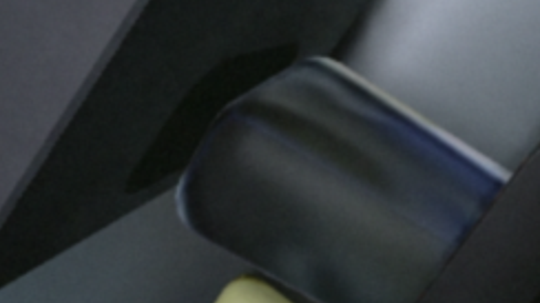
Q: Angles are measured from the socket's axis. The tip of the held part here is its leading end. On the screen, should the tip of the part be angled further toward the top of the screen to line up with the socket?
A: Yes
